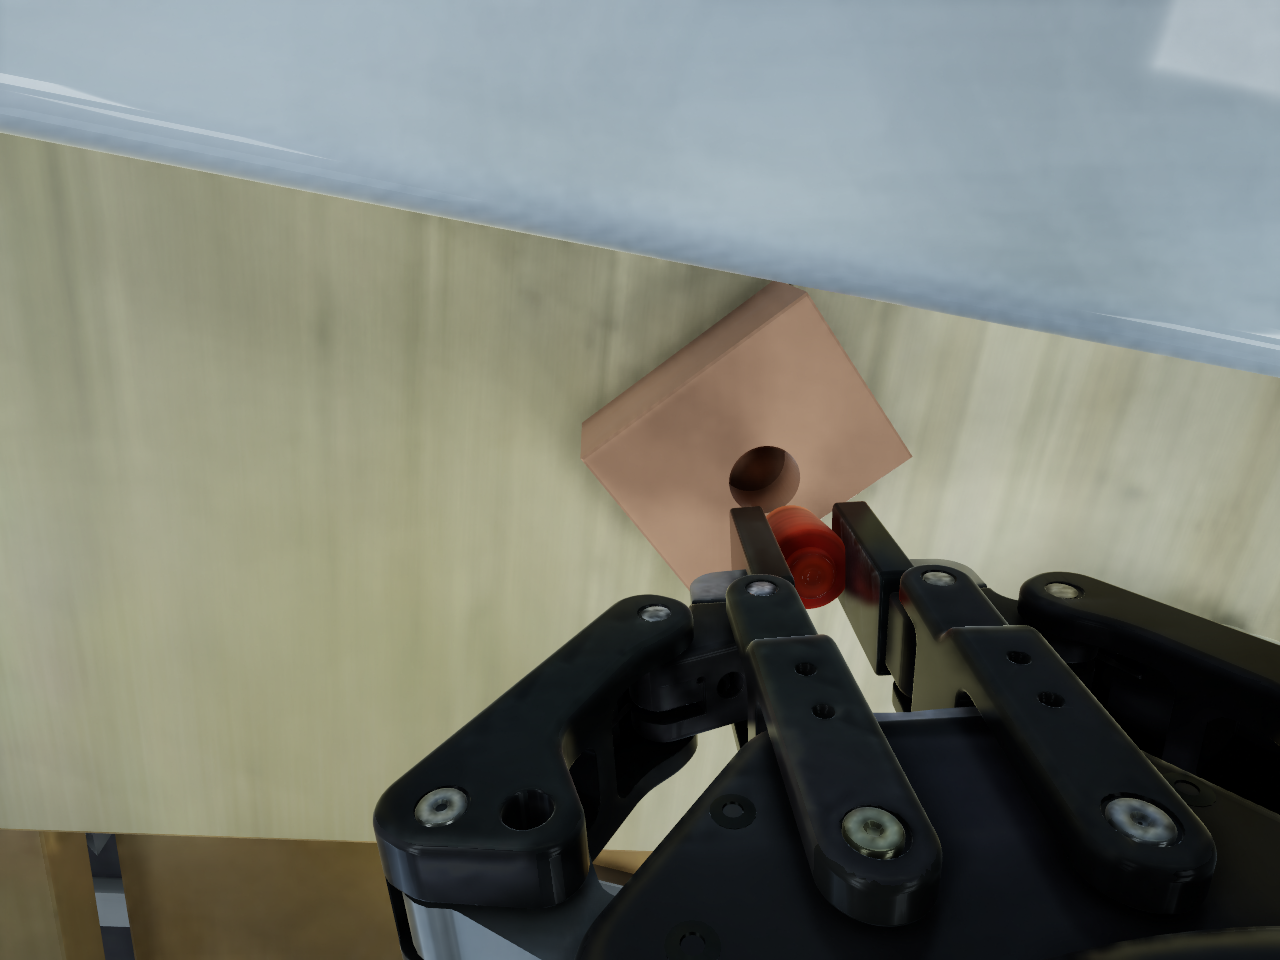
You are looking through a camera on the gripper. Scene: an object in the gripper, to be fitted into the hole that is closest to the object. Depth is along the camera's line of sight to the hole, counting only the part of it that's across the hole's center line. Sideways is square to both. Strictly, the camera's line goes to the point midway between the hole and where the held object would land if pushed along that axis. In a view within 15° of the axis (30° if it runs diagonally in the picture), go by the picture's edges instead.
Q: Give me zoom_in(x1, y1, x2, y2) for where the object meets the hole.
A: zoom_in(670, 440, 950, 720)
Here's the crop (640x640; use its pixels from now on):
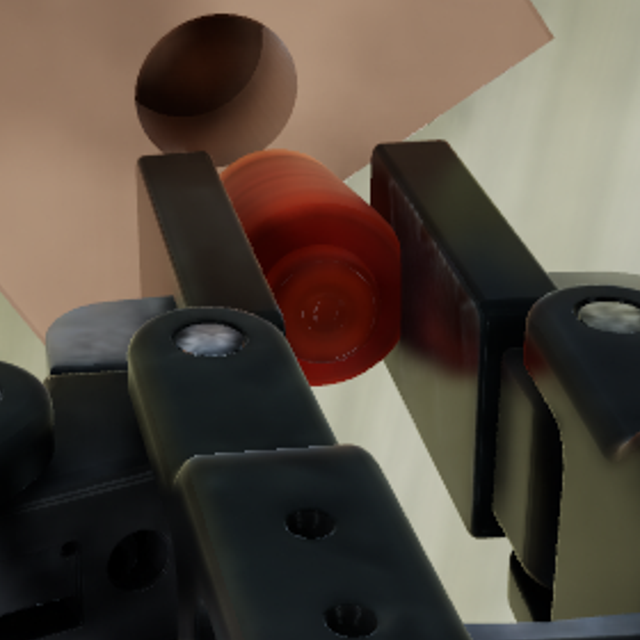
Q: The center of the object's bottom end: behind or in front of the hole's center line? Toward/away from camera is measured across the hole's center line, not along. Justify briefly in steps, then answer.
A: Leading end at [273, 217], hole at [216, 92]
Gap along the axis ≈ 18.0 mm
Pushed straight in, it lands at [236, 155]
Its miss has a component of 64.3 px away from the viewer
Scale that way ≈ 7.85 px/mm
Offset = 64.3 / 7.85 = 8.2 mm
So: Behind
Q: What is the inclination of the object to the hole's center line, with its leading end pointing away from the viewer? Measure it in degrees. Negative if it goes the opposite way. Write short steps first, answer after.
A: If it were straight, the object would be seen about 28° from end-on
It's seen about 20° from end-on
Its tail end leans 28 - 20 = 8° toward the viewer, so its leading end points away from the viewer
So: 8
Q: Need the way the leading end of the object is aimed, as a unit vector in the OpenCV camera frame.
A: [0.02, -0.24, 0.97]
